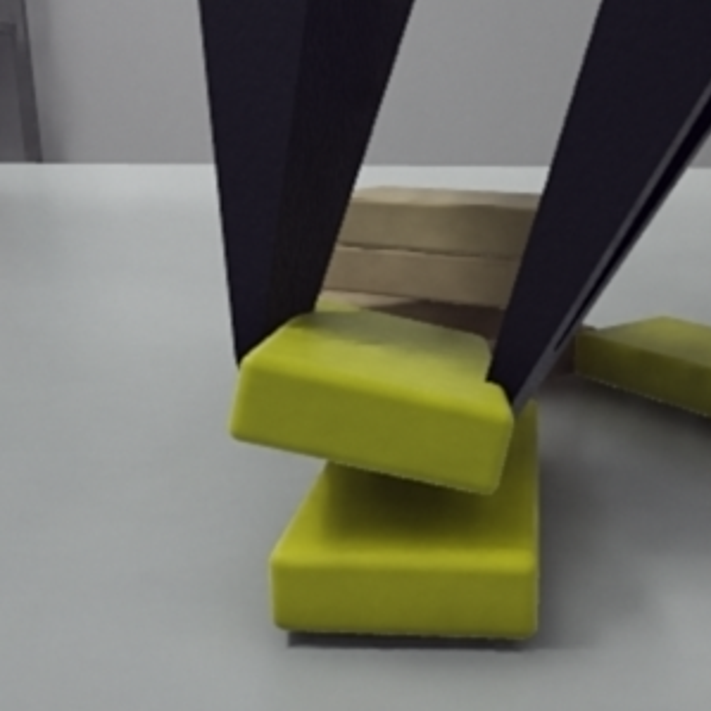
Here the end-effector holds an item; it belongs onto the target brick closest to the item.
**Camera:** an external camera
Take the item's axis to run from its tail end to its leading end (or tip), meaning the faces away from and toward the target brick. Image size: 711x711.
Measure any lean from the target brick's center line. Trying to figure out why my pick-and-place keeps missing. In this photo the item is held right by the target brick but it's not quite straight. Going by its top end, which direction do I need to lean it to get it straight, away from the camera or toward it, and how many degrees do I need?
Toward the camera, 5°
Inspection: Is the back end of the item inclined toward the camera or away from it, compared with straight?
The back end is inclined 5° away from the camera.
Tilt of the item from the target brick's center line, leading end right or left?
Left
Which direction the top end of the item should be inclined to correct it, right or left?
It should be inclined to the left.
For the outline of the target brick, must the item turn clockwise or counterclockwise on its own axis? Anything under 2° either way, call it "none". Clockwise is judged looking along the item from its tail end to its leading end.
Clockwise
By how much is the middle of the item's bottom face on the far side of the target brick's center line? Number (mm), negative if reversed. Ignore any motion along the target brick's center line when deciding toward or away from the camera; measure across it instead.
1.4
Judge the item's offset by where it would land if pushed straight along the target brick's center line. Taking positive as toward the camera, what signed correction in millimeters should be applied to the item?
+1.4 mm
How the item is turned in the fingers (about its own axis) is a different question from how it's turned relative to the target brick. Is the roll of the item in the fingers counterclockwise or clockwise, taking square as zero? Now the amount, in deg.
Counterclockwise, 12°
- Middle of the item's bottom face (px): (378, 410)
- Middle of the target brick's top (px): (427, 458)
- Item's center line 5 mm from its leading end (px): (389, 362)
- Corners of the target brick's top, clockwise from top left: (362, 392), (541, 397), (531, 562), (254, 551)
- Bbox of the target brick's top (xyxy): [254, 392, 541, 562]
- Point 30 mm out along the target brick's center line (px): (424, 150)
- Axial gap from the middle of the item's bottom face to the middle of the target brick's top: 4.6 mm
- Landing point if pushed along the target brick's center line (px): (379, 454)
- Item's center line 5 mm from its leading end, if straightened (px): (377, 362)
